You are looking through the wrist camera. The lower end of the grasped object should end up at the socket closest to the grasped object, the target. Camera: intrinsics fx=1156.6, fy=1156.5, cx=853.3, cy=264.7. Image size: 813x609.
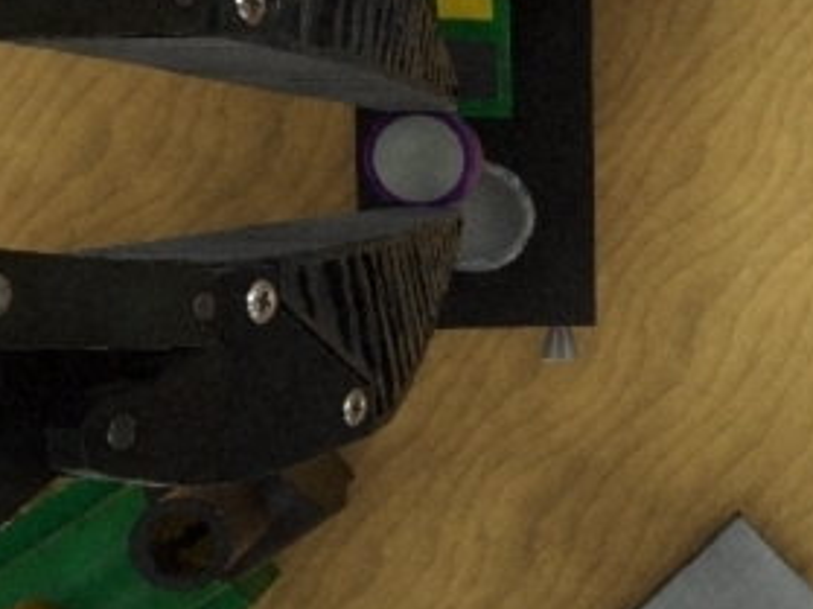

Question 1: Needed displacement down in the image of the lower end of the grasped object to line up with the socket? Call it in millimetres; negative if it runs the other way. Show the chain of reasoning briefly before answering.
Leading end at (430, 159), socket at (474, 216)
Gap along the axis ≈ 30.8 mm
Pushed straight in, it lands at (454, 161)
Its miss has a component of 54.6 px up in the image
Scale that way ≈ 4.9 px/mm
Offset = 54.6 / 4.9 = 11.1 mm
Final answer: +11.1

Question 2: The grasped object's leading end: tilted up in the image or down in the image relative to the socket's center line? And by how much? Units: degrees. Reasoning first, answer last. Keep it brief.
Leading end at (430, 159)
10 mm back along its center line: (419, 158)
If it were straight, that would be at (421, 158)
The difference has a component of 0.1 px down in the image
At about 5.93 px/mm, that's 0.1 / 5.93 = 0.0 mm
Its back end leans asin(0.0 / 10) = 0° that way
Final answer: 0 degrees
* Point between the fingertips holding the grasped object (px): (431, 158)
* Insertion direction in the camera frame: [-0.20, -0.08, 0.98]
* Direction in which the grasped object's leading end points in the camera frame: [-0.16, -0.08, 0.98]
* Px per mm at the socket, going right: 5.1
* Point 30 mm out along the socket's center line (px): (454, 221)
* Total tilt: 2 degrees
